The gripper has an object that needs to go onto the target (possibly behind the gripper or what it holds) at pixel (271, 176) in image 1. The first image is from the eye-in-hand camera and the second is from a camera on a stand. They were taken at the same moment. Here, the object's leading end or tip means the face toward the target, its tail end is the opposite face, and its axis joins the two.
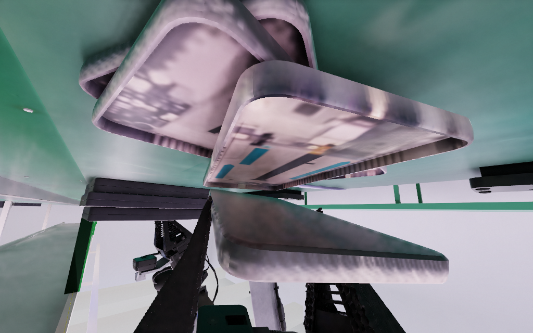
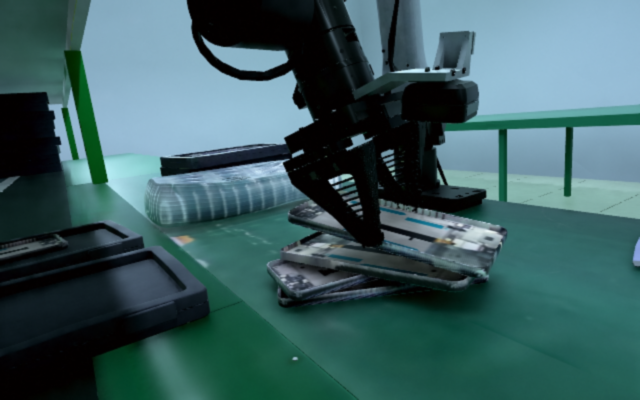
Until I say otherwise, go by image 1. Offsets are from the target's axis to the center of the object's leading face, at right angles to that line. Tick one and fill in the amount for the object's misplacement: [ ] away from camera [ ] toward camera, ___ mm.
Away from camera, 12 mm
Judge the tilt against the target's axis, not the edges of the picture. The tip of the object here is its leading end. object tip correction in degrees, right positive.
-8
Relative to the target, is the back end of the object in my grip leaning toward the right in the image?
No
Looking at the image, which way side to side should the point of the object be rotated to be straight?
Left
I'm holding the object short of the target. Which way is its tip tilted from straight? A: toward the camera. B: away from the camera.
A
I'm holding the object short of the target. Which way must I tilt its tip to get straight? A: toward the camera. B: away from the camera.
B
